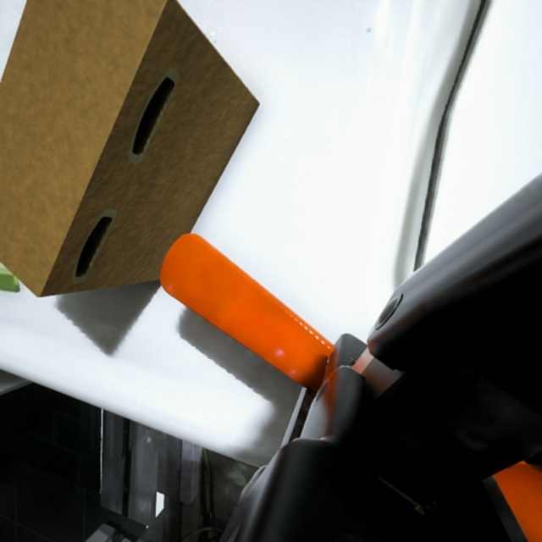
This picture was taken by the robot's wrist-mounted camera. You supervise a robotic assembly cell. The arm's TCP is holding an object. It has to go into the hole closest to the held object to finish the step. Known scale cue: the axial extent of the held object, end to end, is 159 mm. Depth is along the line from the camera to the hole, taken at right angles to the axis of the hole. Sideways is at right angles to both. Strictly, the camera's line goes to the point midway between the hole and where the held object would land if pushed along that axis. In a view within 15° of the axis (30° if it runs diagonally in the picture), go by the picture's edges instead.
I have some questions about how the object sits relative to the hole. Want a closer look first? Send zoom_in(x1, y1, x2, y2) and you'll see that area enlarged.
zoom_in(0, 80, 330, 410)
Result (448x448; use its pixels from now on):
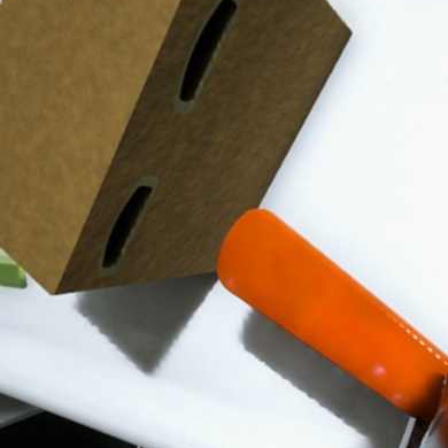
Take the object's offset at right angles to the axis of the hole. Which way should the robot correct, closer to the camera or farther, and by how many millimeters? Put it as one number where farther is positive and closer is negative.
-4 mm
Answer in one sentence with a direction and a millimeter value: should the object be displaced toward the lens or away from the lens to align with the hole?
It should be displaced 4 mm toward the lens.
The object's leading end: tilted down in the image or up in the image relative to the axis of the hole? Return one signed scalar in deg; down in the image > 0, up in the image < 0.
1.2
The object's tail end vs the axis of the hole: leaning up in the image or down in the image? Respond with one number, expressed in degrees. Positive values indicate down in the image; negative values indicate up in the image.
-1.2
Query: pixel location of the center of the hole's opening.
(124, 228)
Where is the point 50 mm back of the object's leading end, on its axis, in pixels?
(393, 360)
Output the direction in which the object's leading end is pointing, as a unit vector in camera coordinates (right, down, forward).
[-0.80, -0.56, 0.21]
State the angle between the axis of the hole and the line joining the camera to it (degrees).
51.2 deg
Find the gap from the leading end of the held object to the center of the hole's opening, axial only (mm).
20 mm
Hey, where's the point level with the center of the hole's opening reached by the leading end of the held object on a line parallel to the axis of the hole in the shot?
(174, 194)
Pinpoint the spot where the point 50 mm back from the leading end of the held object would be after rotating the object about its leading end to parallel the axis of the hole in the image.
(391, 363)
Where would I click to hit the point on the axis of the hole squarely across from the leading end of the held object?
(180, 275)
